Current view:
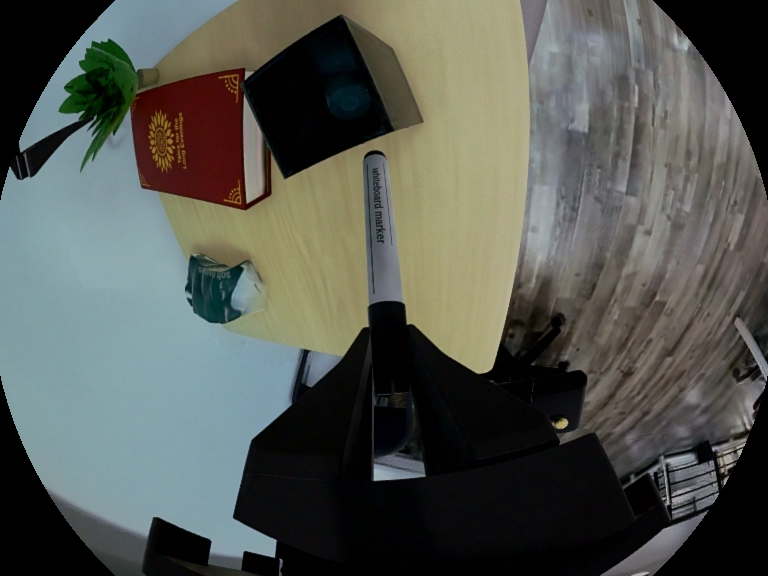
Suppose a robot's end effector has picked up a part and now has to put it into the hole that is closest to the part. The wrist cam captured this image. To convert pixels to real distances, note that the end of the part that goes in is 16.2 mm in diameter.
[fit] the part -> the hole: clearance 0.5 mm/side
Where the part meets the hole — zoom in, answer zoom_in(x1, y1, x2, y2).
zoom_in(280, 50, 470, 240)
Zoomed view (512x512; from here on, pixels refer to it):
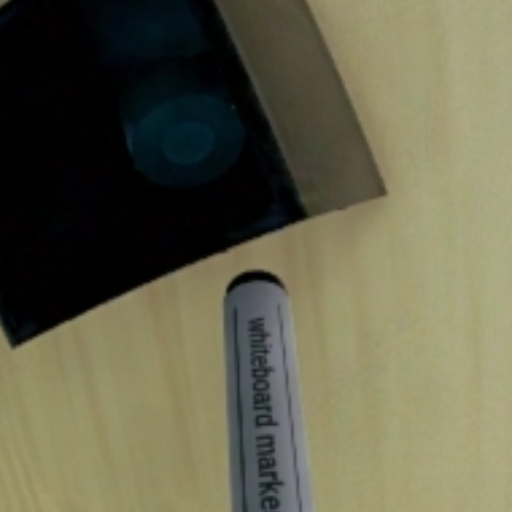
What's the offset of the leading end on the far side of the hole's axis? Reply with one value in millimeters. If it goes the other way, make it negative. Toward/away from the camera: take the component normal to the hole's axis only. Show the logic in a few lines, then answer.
Leading end at [255, 290], hole at [188, 143]
Gap along the axis ≈ 87.2 mm
Pushed straight in, it lands at [187, 127]
Its miss has a component of 15.2 px toward the camera
Scale that way ≈ 2.43 px/mm
Offset = 15.2 / 2.43 = 6.3 mm
Answer: -6.3
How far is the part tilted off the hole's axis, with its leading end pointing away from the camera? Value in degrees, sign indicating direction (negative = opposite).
+7
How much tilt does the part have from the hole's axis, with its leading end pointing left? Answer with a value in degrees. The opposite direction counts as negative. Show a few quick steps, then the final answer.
Leading end at [255, 290]
50 mm back along its center line: [267, 443]
If it were straight, that would be at [316, 446]
The difference has a component of 44.1 px left
At about 4.83 px/mm, that's 44.1 / 4.83 = 9.1 mm
Its tail end leans asin(9.1 / 50) = 10° that way, so its leading end points right
Answer: -10
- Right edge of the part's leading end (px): [284, 283]
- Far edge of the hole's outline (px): [196, 162]
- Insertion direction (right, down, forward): [-0.27, -0.91, 0.32]
